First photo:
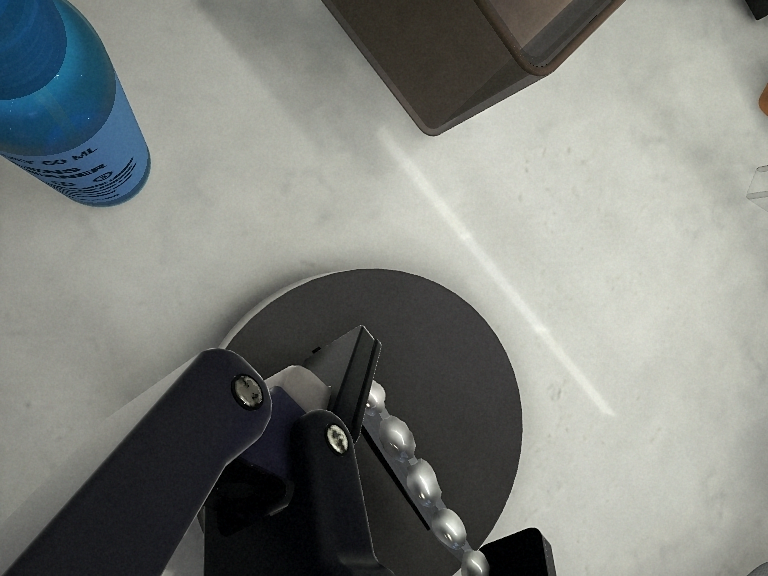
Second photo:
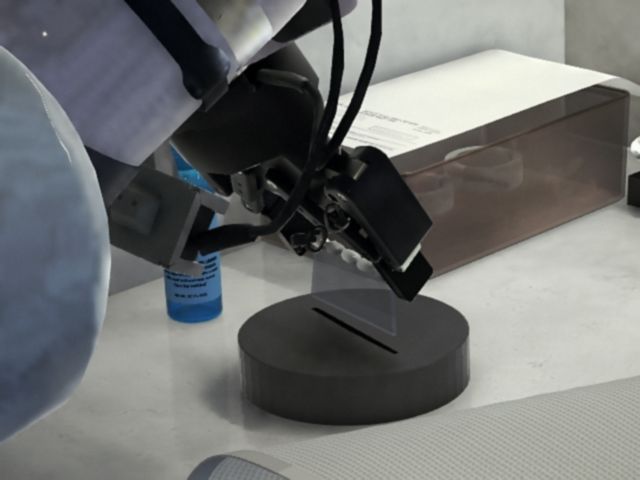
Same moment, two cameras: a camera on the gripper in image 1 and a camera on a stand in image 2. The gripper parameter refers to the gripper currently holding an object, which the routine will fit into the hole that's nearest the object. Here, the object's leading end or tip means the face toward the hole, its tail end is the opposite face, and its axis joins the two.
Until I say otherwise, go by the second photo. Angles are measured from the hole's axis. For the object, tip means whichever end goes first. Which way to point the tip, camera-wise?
Away from the camera.
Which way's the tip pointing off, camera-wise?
Toward the camera.
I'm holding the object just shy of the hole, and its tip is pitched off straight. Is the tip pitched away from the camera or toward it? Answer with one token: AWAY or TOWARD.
TOWARD
